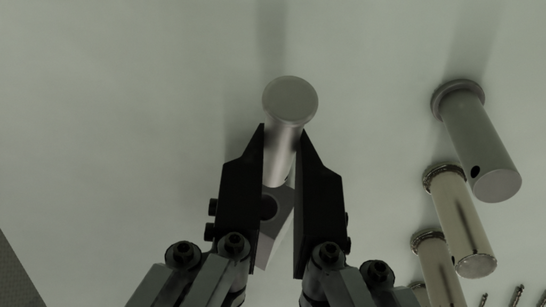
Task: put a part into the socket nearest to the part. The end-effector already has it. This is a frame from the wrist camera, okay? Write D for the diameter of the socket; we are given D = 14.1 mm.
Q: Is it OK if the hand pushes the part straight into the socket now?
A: No. Tilt the part's rear end 6° away from the camera, pivoting on its leading end. Move the part 0.6 mm towards the camera. Then push it straight in.
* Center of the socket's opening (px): (263, 207)
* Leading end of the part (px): (272, 173)
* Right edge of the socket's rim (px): (277, 210)
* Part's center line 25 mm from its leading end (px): (278, 149)
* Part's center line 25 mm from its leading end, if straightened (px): (279, 143)
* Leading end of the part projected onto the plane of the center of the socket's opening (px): (264, 206)
